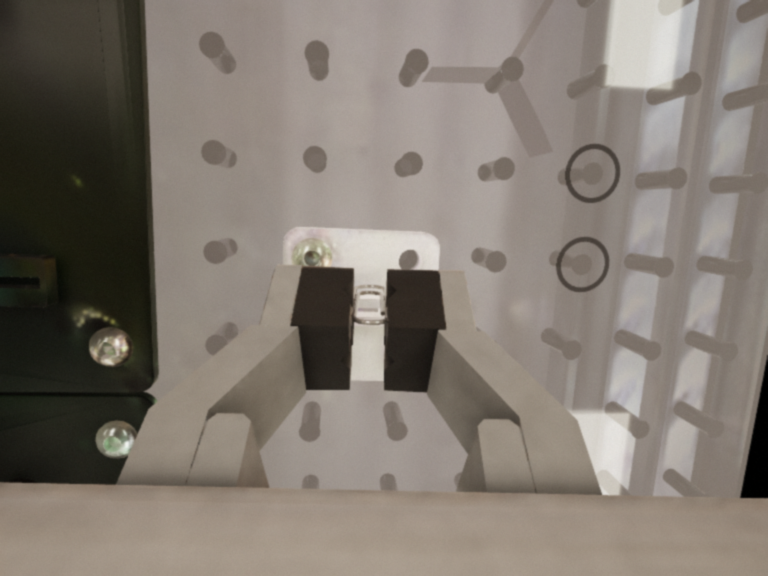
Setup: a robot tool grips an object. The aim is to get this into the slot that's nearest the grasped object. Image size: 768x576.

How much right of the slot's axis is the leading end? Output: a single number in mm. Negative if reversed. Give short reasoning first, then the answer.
Leading end at (370, 286), slot at (361, 312)
Gap along the axis ≈ 3.2 mm
Pushed straight in, it lands at (369, 283)
Its miss has a component of 8.4 px right
Scale that way ≈ 4.05 px/mm
Offset = 8.4 / 4.05 = 2.1 mm
=> 2.1
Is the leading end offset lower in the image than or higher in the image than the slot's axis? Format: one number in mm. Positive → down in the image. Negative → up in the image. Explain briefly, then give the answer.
Leading end at (370, 286), slot at (361, 312)
Gap along the axis ≈ 3.2 mm
Pushed straight in, it lands at (369, 283)
Its miss has a component of 28.6 px up in the image
Scale that way ≈ 3.98 px/mm
Offset = 28.6 / 3.98 = 7.2 mm
=> -7.2
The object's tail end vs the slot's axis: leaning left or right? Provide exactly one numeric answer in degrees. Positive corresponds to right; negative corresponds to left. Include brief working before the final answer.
Leading end at (370, 286)
30 mm back along its center line: (368, 316)
If it were straight, that would be at (383, 314)
The difference has a component of 14.4 px left
At about 5.67 px/mm, that's 14.4 / 5.67 = 2.5 mm
Its tail end leans asin(2.5 / 30) = 5° that way, so its leading end points right
=> -5
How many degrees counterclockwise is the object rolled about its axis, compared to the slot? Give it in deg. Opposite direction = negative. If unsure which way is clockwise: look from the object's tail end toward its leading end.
1
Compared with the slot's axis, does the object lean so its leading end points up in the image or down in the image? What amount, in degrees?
0°
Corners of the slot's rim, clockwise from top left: (341, 307), (381, 308), (380, 317), (341, 316)
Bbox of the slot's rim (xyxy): [341, 307, 381, 317]
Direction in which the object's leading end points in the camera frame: [-0.02, -0.18, 0.98]
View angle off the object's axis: 10°
